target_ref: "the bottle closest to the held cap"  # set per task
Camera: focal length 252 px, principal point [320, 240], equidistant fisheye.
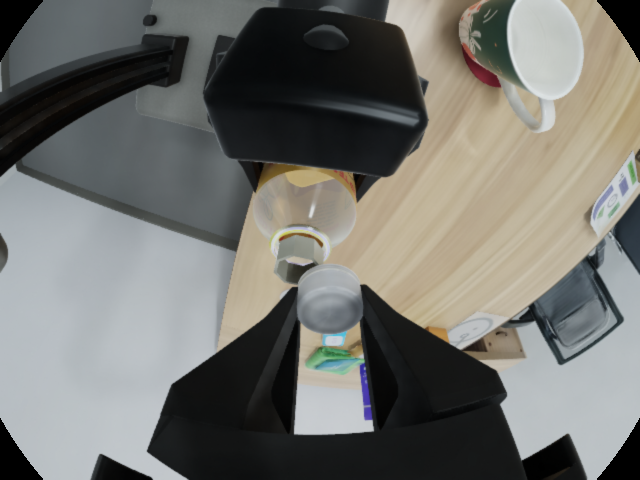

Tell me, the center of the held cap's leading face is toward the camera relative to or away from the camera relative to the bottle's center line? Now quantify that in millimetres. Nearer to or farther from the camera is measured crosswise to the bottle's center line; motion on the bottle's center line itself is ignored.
4.1 mm away

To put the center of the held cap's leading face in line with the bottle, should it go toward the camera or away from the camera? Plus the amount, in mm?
4.1 mm toward

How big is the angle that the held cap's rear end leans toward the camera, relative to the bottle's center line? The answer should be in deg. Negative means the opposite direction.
+15

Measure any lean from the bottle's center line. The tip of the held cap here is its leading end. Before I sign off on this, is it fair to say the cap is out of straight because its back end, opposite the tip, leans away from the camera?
No
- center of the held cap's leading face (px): [329, 290]
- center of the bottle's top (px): [298, 271]
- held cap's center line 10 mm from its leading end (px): [329, 304]
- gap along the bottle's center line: 7.2 mm
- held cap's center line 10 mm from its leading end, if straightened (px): [329, 308]
